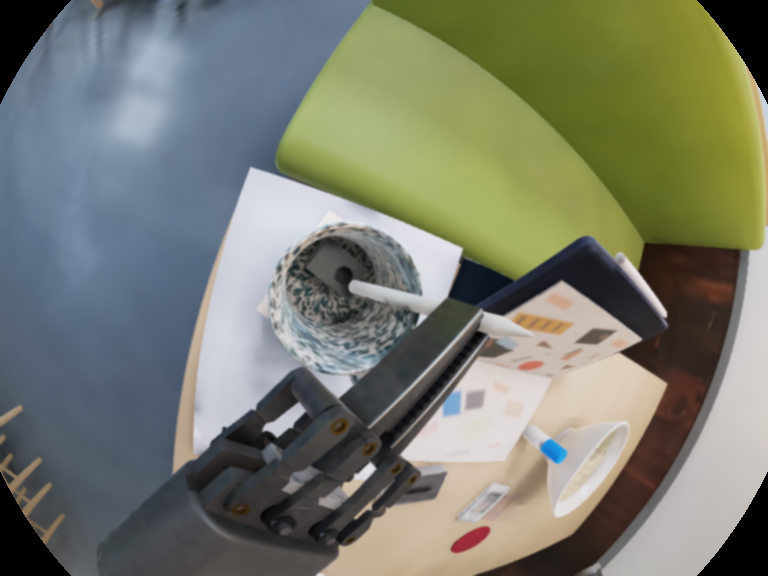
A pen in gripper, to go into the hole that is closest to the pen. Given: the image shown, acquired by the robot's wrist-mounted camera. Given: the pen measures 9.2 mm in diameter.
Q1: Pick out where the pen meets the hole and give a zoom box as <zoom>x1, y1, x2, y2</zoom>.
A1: <zoom>310, 220, 410, 320</zoom>
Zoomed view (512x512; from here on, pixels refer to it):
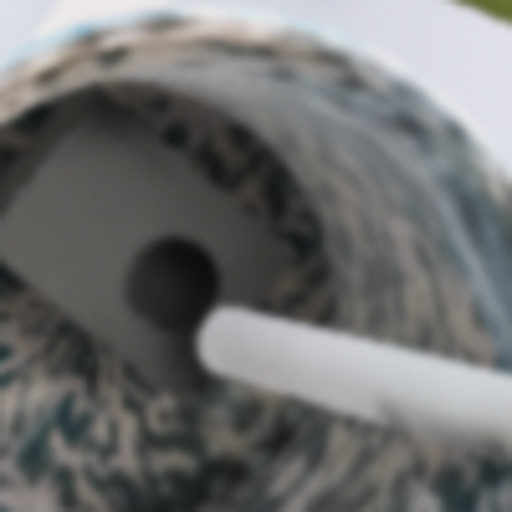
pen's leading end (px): [218, 337]
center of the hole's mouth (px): [172, 284]
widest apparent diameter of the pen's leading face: 60 px
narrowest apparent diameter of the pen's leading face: 49 px
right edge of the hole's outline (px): [220, 282]
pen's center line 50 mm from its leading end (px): [466, 406]
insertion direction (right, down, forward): [-0.30, -0.18, 0.94]

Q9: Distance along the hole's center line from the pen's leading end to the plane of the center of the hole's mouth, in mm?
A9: Can't tell exactly from nearly end-on: probably 0 to 11 mm. A side view would settle it.
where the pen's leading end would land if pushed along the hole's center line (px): [208, 329]
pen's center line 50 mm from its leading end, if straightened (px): [313, 421]

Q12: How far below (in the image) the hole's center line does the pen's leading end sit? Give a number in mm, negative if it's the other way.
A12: 6.6

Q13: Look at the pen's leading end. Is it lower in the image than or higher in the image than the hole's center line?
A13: lower

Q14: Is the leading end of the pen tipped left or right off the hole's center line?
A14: left

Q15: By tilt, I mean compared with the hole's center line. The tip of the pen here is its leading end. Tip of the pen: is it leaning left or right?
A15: Left.
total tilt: 22 deg
